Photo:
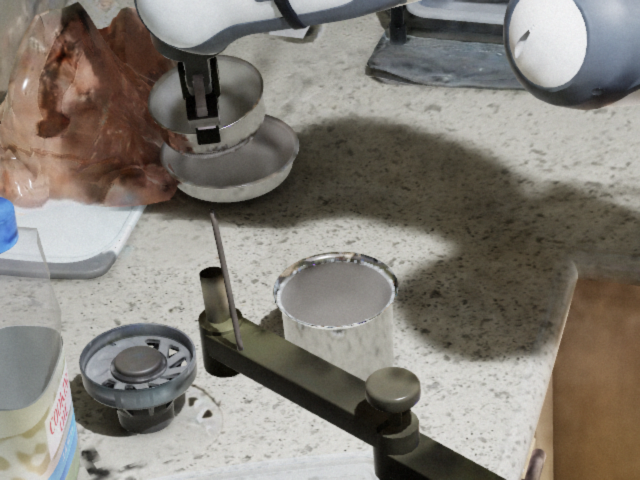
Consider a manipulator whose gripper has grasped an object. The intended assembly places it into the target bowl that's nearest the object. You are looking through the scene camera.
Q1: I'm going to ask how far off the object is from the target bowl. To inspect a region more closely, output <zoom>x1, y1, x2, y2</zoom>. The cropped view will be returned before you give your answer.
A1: <zoom>100, 20, 350, 270</zoom>
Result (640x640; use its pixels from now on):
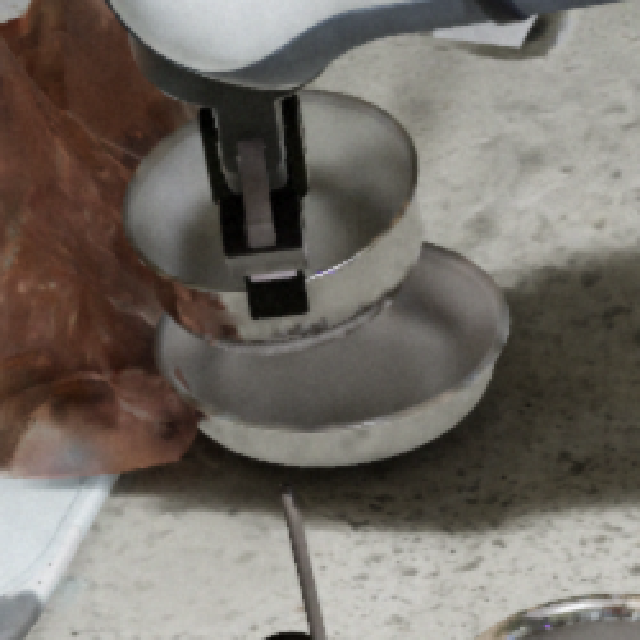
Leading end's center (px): x=293, y=273
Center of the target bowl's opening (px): x=330, y=327
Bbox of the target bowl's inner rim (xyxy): [161, 236, 500, 423]
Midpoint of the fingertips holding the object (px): x=280, y=302
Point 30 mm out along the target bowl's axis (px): x=323, y=260
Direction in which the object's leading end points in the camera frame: [0.17, 0.70, 0.69]
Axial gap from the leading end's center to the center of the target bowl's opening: 18.4 mm
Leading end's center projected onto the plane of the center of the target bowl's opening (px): x=297, y=314
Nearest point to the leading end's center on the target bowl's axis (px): x=326, y=286

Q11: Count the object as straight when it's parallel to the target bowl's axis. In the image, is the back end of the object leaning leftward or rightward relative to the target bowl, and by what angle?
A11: Leftward, 7°

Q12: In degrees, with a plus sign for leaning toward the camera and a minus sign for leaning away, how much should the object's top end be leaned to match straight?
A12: -8°

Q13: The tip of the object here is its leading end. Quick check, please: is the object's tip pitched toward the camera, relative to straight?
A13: No

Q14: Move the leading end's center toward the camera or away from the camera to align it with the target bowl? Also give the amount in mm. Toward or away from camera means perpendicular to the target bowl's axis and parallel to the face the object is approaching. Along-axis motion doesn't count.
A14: Toward, 11.5 mm

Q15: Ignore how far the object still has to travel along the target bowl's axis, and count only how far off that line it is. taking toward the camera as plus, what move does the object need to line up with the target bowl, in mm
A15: +11.5 mm
